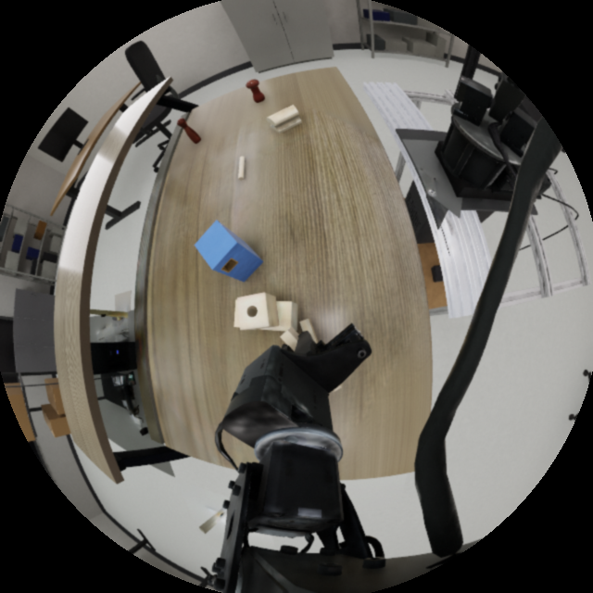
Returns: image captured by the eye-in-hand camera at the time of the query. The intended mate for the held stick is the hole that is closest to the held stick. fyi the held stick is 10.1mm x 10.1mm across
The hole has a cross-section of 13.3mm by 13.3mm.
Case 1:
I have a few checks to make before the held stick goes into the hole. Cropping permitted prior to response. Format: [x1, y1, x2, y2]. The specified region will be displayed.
[180, 230, 310, 360]
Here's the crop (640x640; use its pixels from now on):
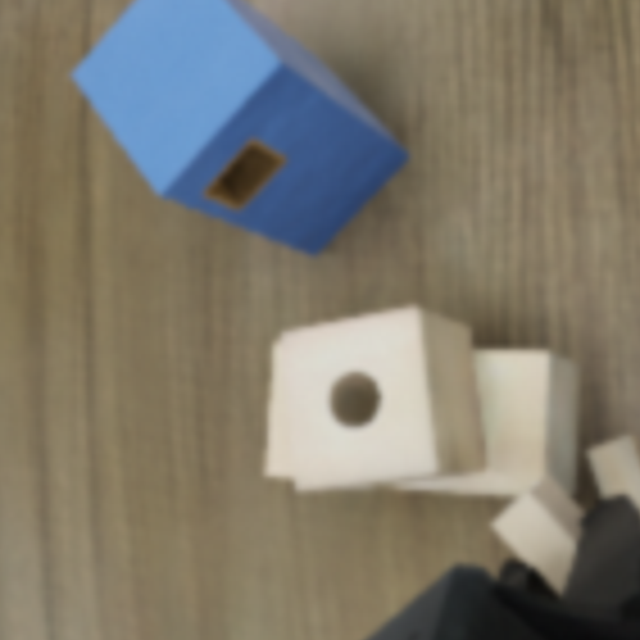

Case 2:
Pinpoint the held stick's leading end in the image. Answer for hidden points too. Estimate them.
(519, 498)

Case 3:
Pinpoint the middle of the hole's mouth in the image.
(245, 176)

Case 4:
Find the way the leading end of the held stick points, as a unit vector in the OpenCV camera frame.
[-0.67, -0.74, 0.04]

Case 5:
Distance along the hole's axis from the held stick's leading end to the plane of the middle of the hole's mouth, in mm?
89 mm

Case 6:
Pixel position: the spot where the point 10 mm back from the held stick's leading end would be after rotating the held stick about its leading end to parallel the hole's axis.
(557, 541)

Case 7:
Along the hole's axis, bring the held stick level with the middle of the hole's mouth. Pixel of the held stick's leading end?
(232, 162)

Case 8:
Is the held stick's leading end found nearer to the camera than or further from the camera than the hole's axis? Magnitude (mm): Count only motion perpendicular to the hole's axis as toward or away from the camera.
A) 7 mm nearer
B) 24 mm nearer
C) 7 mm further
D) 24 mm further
A

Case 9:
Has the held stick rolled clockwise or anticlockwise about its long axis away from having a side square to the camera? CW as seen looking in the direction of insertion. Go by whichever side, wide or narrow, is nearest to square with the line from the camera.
anticlockwise

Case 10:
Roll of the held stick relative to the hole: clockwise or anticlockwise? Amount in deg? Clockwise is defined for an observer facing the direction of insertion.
Can't tell exactly from this view: somewhere between 8 degrees anticlockwise and 45 degrees anticlockwise. A closer look or another angle would help.
